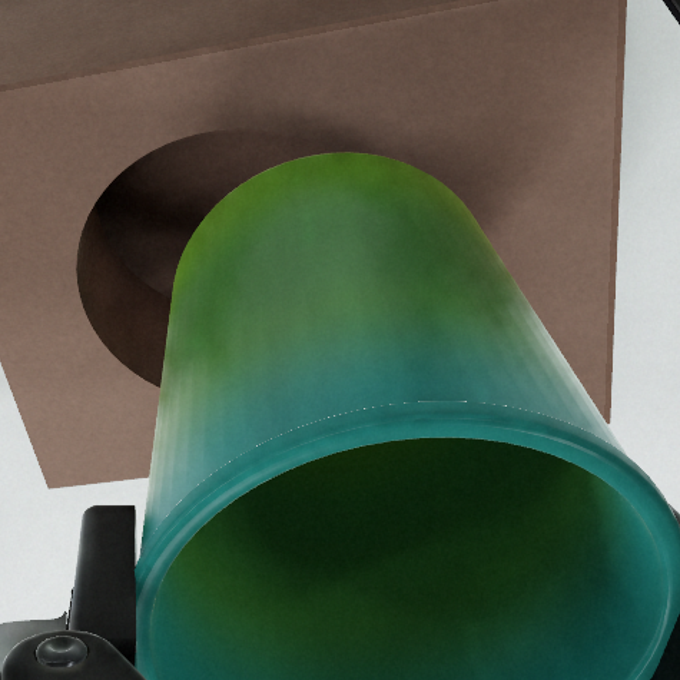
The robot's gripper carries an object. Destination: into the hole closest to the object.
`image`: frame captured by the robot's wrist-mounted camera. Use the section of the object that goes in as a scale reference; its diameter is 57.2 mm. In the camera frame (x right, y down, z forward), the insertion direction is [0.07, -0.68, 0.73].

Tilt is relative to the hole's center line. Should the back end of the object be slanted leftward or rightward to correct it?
It should be slanted leftward.
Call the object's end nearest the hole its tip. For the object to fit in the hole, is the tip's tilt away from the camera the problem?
Yes
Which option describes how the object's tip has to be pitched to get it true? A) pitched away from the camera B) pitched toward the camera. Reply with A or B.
B
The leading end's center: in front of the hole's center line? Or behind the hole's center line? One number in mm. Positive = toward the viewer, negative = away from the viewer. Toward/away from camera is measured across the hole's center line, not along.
5.4
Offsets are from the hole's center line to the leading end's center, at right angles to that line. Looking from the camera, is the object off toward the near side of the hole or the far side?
Near side
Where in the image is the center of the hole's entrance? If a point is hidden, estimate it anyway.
x=238, y=279
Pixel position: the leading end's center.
x=328, y=291
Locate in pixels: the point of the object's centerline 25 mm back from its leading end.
x=347, y=380
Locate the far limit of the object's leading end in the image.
x=327, y=412
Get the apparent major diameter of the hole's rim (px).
326 px
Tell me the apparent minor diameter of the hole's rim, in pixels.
275 px
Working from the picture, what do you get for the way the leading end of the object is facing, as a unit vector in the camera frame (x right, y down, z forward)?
[-0.01, -0.65, 0.76]
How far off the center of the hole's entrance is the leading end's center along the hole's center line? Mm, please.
12.5 mm
